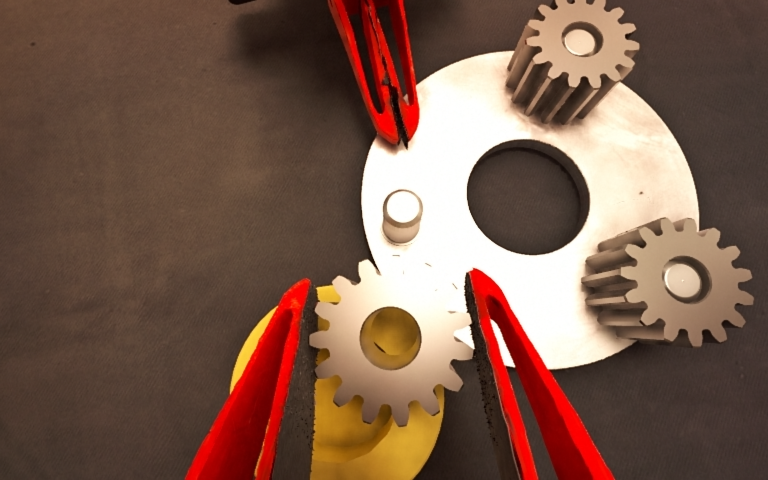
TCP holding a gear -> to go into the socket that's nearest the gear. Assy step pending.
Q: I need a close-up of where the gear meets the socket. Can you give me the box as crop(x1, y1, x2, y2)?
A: crop(180, 80, 580, 480)
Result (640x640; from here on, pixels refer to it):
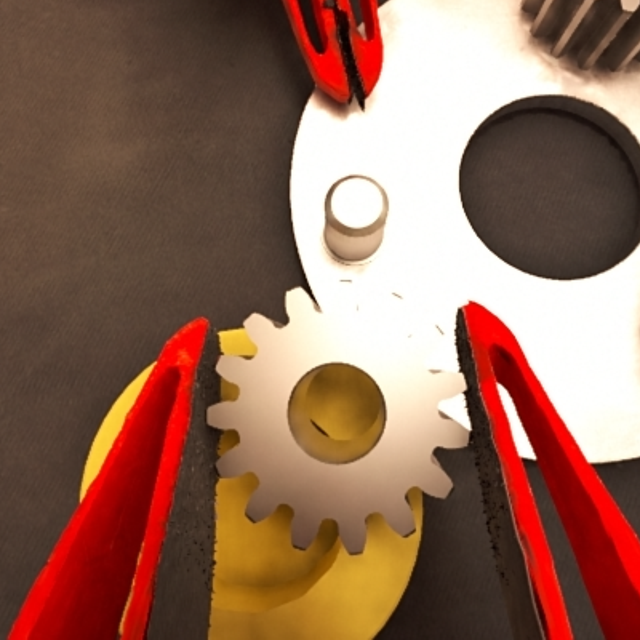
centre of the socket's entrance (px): [249, 501]
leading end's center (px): [342, 401]
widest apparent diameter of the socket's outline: 214 px
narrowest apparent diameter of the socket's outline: 199 px
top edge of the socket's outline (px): [252, 397]
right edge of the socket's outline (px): [351, 501]
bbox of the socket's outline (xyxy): [149, 398, 349, 612]
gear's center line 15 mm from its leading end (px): [339, 407]
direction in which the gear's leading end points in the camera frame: [0.07, 0.17, 0.98]
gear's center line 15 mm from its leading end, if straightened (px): [343, 403]
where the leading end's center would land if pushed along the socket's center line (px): [342, 399]
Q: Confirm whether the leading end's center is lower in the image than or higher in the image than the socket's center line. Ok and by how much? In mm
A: higher, 21.1 mm
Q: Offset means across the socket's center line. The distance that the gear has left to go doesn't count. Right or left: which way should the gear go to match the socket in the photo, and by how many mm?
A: Left, 19.9 mm
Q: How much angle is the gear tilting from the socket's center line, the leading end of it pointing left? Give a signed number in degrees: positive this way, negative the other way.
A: -2
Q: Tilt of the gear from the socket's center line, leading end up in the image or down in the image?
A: up
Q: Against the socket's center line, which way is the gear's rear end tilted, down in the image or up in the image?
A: down
